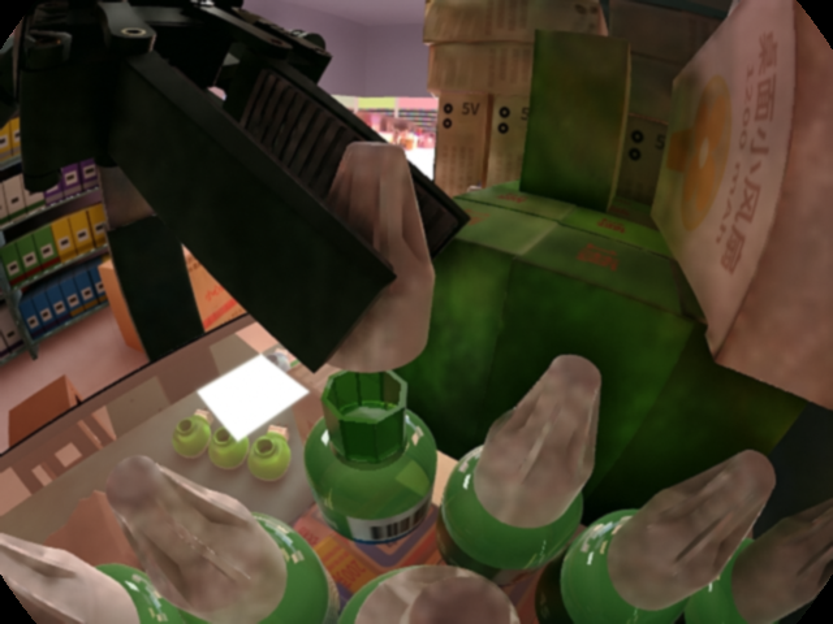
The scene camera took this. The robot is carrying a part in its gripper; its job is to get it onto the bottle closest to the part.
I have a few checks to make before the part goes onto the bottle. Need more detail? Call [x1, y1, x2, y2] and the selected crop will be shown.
[150, 30, 600, 480]
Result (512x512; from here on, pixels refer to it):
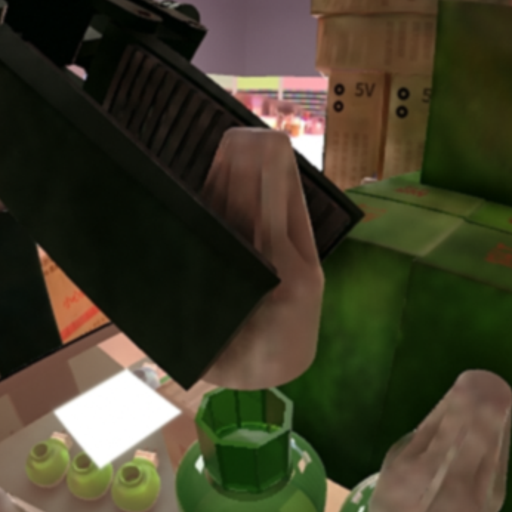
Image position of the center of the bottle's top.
(244, 411)
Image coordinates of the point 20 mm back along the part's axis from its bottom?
(249, 245)
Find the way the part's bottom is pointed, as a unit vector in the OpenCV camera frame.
[-0.11, 0.84, 0.53]
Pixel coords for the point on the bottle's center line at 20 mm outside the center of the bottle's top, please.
(238, 332)
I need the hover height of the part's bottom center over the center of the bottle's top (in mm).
16
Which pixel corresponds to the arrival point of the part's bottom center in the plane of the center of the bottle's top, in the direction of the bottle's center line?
(249, 405)
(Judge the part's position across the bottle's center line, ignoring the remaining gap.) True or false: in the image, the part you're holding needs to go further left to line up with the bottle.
True
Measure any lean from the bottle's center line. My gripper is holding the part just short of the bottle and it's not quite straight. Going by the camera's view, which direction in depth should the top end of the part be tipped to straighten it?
Away from the camera
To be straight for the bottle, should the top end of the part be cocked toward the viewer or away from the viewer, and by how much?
Away from the viewer, 2°
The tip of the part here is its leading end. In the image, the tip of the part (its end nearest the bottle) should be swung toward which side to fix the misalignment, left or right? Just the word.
right
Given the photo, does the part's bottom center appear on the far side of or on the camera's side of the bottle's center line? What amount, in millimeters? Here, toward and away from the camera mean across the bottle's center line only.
2 mm to the far side
